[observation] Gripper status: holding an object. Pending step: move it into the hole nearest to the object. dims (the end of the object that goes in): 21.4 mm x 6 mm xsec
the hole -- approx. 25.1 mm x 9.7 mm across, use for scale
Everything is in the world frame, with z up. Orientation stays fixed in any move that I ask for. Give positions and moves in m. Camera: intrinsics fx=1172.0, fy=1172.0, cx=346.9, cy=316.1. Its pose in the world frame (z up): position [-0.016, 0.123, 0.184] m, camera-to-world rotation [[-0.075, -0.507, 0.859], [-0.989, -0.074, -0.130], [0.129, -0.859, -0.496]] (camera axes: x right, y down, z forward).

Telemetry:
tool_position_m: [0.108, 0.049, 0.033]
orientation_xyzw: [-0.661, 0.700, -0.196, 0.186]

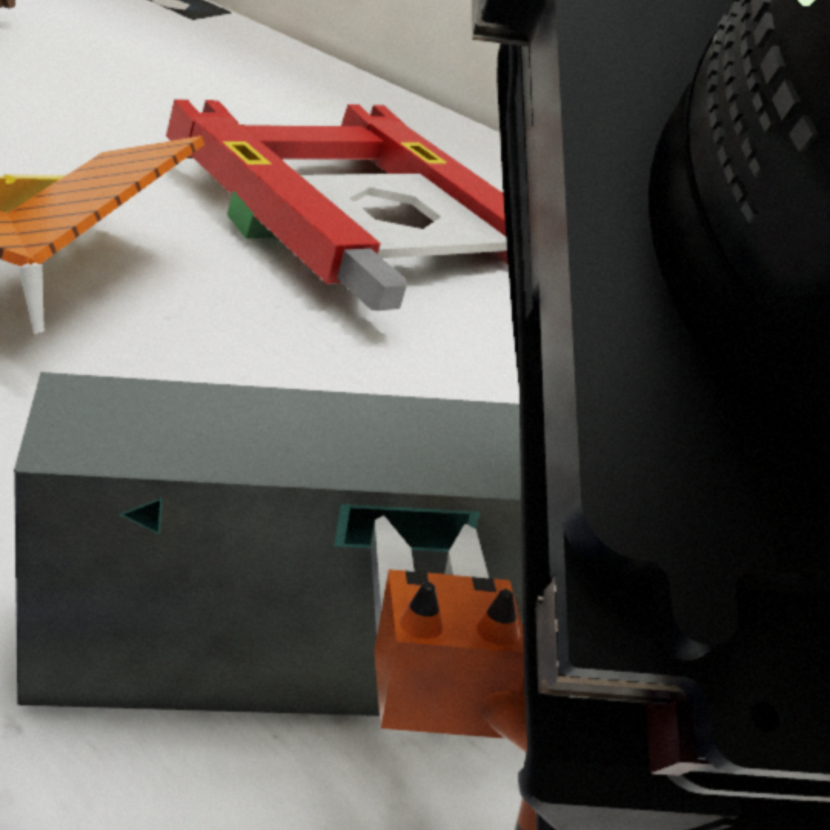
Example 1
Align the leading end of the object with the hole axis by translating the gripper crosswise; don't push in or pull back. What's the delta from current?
[0.000, 0.003, -0.001]

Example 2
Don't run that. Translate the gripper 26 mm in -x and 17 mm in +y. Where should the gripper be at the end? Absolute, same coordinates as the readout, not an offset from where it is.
[0.082, 0.066, 0.033]
